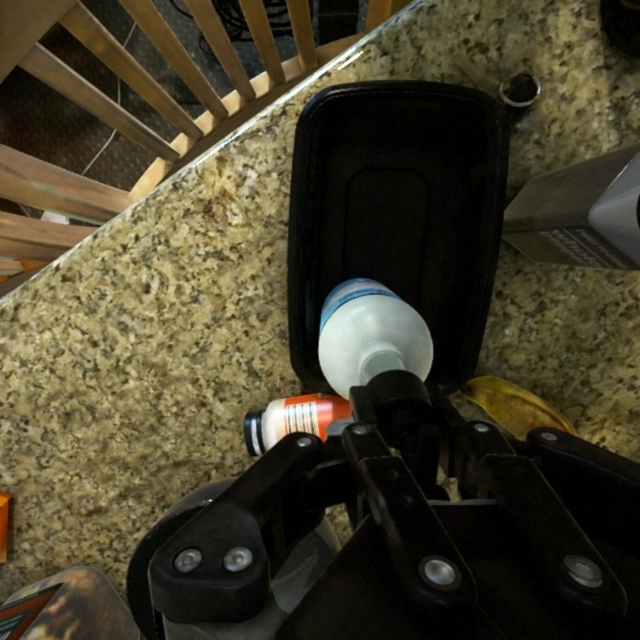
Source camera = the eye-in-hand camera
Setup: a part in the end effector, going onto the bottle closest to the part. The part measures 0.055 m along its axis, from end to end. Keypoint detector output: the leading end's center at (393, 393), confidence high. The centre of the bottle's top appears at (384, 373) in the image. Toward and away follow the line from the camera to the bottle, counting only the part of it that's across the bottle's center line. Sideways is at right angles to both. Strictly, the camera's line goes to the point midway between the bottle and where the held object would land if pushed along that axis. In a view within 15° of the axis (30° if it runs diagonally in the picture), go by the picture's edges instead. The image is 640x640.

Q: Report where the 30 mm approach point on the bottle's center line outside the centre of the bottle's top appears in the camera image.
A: (395, 398)

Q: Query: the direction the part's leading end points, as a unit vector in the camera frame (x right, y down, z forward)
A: [-0.01, -0.48, 0.88]

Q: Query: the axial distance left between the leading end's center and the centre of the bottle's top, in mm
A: 17.2 mm

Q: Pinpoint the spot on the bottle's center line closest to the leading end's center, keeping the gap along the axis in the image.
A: (390, 386)

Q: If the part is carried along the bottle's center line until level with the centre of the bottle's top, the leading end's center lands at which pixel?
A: (387, 380)

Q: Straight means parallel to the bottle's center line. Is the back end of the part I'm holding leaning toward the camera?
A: No.

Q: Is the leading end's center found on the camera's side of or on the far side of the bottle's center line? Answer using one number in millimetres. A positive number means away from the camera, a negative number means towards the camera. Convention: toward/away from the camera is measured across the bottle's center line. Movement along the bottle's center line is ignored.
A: 3.9

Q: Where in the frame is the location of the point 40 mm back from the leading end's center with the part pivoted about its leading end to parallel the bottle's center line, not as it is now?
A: (414, 440)
